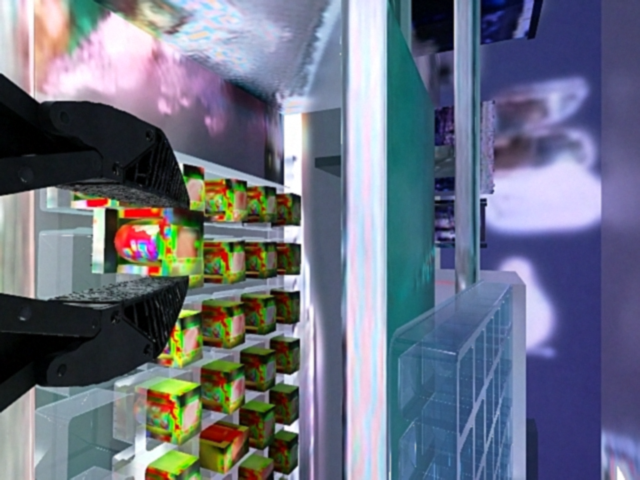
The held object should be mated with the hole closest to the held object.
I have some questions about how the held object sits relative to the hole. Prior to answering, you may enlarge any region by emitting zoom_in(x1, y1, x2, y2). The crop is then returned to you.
zoom_in(10, 130, 230, 350)
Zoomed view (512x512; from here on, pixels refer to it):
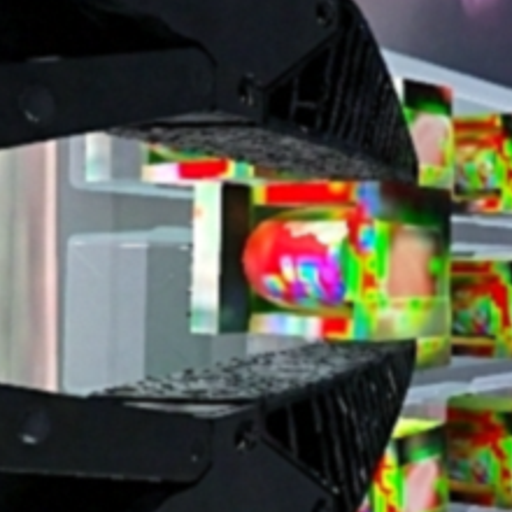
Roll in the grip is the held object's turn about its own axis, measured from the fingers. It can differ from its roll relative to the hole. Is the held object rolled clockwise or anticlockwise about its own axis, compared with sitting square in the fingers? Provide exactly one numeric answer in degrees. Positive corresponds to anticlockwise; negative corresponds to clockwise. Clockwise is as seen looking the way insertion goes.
-1
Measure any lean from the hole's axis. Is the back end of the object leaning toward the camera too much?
Yes
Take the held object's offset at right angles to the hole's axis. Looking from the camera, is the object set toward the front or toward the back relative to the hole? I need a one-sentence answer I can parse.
It is set toward the front.
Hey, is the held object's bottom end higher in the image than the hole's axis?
yes
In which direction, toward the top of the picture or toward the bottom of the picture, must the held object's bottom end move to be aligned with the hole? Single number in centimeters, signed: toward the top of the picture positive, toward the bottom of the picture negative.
-1.34
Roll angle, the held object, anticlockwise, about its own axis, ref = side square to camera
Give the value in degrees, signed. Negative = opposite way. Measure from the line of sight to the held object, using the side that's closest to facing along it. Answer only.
0
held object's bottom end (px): [253, 258]
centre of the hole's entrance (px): [229, 314]
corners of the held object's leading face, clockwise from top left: [189, 198], [311, 208], [309, 311], [186, 316]
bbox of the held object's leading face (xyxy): [186, 198, 311, 316]
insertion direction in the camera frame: [-0.91, 0.00, 0.40]
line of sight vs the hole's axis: 37°
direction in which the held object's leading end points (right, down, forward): [-0.89, -0.01, 0.46]
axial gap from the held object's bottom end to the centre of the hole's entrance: 1.02 cm
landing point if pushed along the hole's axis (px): [223, 258]
